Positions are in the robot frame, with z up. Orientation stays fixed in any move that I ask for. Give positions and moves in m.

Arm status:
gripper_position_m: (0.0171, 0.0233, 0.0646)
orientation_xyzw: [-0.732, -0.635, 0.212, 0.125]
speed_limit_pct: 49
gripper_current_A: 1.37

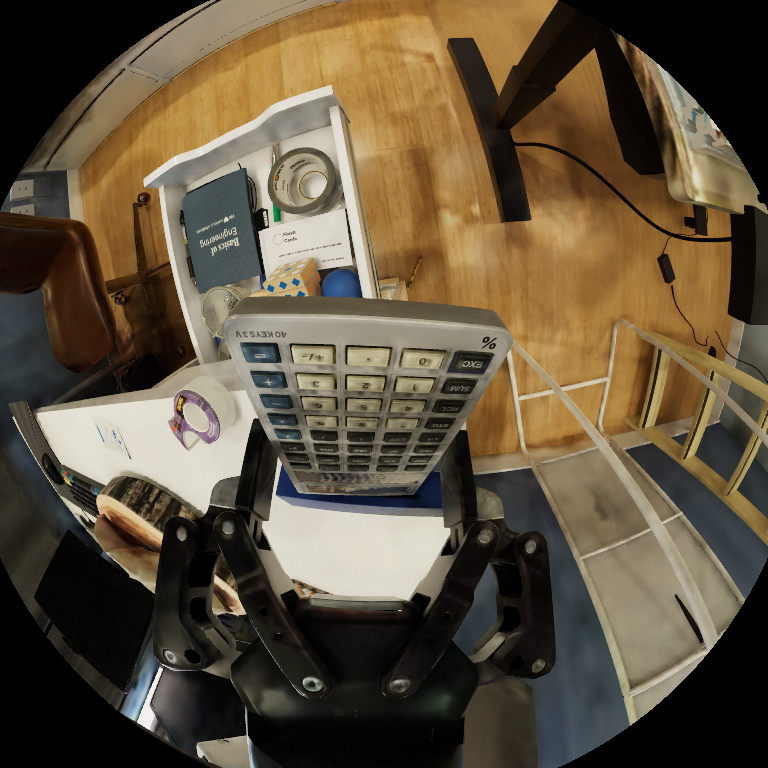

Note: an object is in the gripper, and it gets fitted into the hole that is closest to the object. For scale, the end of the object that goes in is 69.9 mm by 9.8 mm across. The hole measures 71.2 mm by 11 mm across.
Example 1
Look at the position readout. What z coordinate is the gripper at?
0.0646

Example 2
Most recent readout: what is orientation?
[-0.732, -0.635, 0.212, 0.125]
